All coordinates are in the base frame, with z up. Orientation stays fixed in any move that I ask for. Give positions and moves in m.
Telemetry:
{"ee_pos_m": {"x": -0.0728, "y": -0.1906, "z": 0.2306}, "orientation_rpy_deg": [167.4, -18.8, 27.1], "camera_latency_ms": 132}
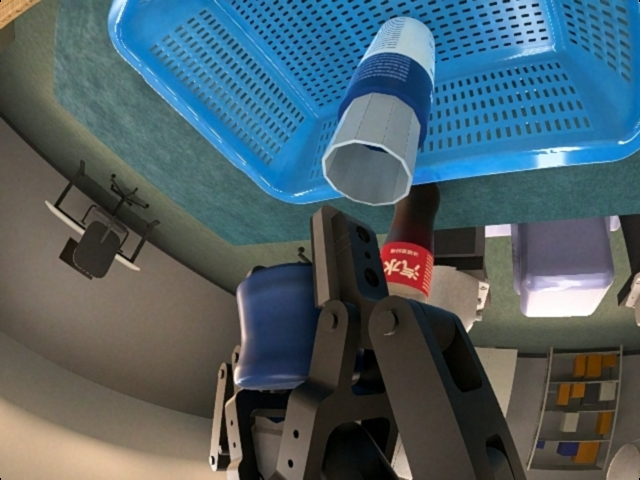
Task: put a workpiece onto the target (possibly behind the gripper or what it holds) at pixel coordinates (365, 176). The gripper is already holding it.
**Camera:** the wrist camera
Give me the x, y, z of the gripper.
{"x": -0.0728, "y": -0.1906, "z": 0.2306}
